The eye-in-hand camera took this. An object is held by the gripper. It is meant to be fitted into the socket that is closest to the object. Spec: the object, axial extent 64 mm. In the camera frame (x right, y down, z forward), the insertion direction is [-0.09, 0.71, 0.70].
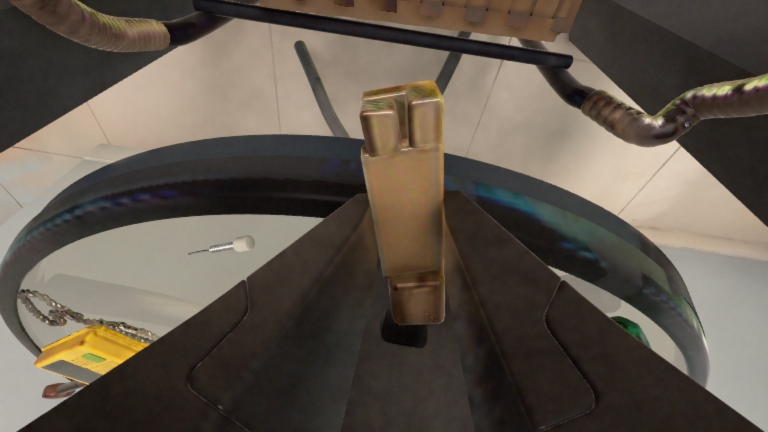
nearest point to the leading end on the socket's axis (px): (416, 281)
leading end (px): (417, 310)
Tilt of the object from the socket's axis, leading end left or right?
right
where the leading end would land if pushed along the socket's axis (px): (404, 353)
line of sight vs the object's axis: 34 deg
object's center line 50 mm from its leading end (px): (404, 163)
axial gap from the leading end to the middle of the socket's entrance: 31 mm
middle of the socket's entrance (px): (403, 327)
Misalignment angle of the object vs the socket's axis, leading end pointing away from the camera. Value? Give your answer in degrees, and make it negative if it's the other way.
-1
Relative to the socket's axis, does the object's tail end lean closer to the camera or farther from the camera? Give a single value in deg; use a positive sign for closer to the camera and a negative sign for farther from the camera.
-1
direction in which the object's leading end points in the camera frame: [0.12, 0.76, 0.63]
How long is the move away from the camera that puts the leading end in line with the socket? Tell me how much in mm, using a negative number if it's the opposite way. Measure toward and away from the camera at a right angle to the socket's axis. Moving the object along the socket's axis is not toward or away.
10
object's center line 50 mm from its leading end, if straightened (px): (460, 175)
